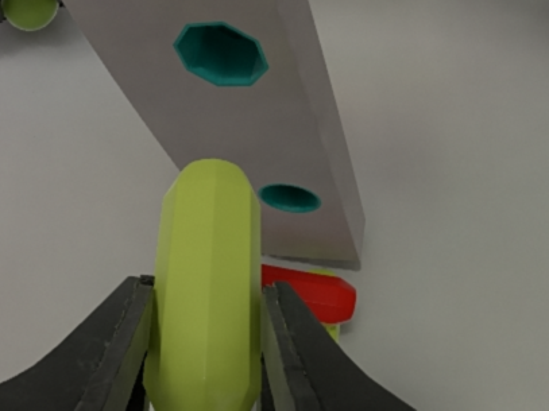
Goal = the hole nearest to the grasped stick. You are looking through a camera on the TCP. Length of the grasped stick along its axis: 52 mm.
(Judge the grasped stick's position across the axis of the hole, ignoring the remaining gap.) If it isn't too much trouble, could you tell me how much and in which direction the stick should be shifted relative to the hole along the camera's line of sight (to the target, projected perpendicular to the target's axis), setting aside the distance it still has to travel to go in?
9.1 mm toward the camera

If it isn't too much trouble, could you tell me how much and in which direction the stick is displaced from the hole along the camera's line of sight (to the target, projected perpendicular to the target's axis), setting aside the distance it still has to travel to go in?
9.1 mm away from the camera

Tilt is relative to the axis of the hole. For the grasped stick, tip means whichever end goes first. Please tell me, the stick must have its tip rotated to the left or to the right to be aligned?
To the right.

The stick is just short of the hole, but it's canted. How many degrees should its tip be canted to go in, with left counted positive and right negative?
-11°

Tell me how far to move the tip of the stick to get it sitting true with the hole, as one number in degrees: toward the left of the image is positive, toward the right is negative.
-11°

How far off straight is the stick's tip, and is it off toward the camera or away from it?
7°, away from the camera

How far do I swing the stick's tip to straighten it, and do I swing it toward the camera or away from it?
7°, toward the camera

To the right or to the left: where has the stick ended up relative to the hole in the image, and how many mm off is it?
To the right, 6.7 mm
